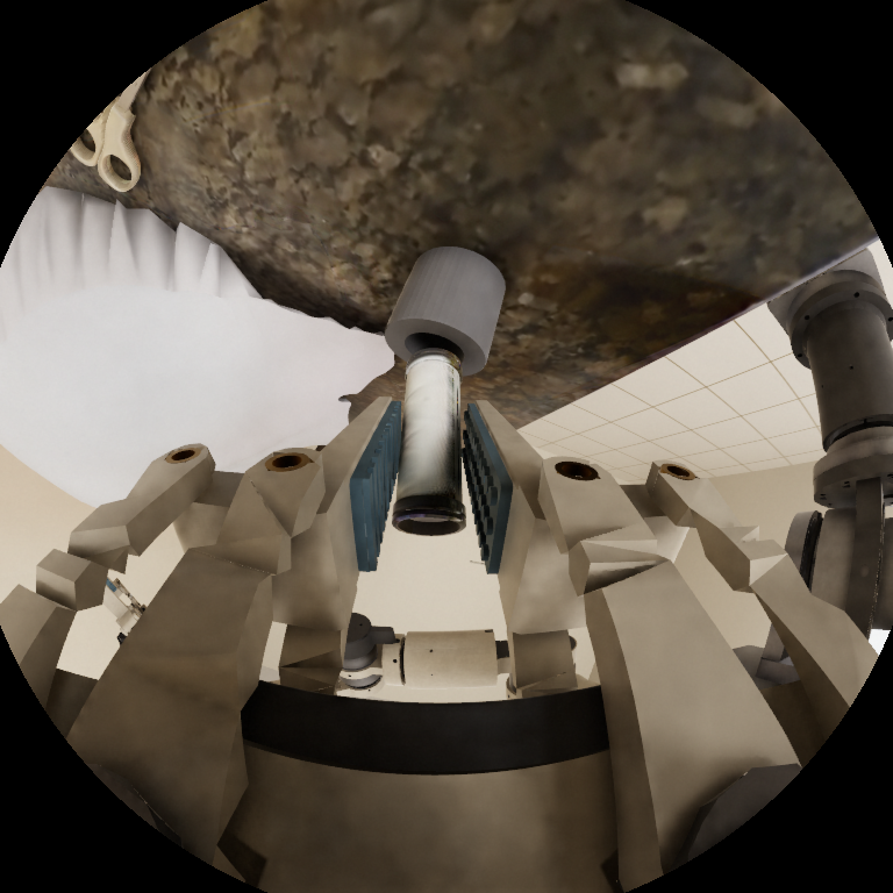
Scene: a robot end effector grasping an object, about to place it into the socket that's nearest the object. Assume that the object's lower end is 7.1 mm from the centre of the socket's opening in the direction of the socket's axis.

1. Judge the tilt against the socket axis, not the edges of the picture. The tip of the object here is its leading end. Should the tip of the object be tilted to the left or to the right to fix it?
The tip should be tilted to the right.

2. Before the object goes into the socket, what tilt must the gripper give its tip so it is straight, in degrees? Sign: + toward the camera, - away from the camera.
+20°

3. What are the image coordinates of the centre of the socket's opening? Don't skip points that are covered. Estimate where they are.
(434, 350)

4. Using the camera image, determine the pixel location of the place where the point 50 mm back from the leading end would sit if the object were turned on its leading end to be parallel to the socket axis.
(391, 502)

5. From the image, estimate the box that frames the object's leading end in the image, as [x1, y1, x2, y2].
[406, 346, 462, 385]

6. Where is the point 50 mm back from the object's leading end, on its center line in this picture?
(430, 497)

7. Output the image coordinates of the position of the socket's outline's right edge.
(463, 360)

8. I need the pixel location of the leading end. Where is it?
(434, 367)

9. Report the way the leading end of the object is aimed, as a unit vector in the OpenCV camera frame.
[0.00, -0.86, 0.52]

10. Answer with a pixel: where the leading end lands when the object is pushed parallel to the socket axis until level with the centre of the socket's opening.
(439, 351)

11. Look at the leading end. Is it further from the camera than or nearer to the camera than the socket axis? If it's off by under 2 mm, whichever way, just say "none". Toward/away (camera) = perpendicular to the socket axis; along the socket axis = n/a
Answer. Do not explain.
none

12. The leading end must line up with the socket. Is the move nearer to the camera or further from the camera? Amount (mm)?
further, 1 mm
